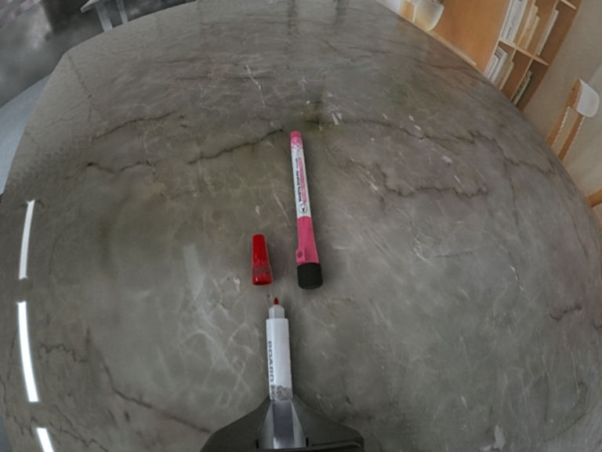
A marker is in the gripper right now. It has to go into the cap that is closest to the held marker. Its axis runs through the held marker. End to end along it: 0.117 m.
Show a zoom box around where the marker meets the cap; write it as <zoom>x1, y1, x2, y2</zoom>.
<zoom>220, 240, 320, 340</zoom>
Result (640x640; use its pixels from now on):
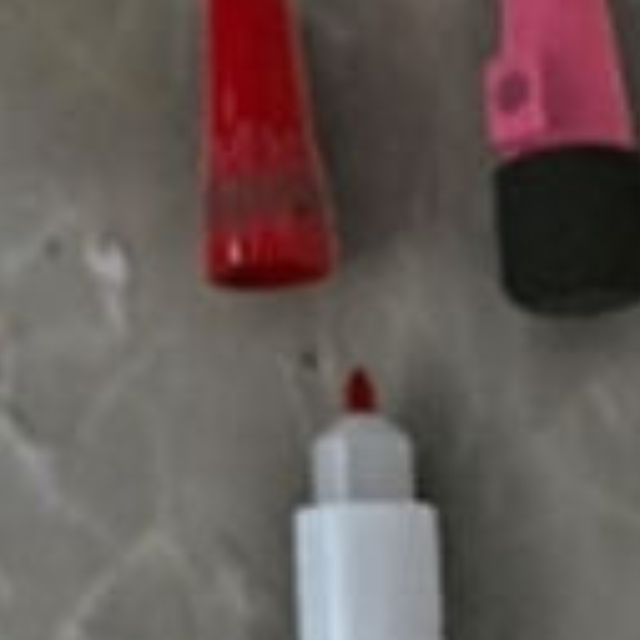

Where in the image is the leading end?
(358, 366)

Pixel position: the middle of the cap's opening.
(271, 275)

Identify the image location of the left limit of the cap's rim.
(209, 281)

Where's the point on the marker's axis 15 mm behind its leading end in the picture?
(365, 510)

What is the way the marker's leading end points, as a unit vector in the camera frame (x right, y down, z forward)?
[-0.07, -0.89, 0.45]

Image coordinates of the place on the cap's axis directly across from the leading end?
(280, 370)

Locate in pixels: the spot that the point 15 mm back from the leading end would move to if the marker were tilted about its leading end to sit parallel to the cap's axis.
(375, 510)

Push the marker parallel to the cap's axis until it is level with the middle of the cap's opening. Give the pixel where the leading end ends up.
(348, 273)

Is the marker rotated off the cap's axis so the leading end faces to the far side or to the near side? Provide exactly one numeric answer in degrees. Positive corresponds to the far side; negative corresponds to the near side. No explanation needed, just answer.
1
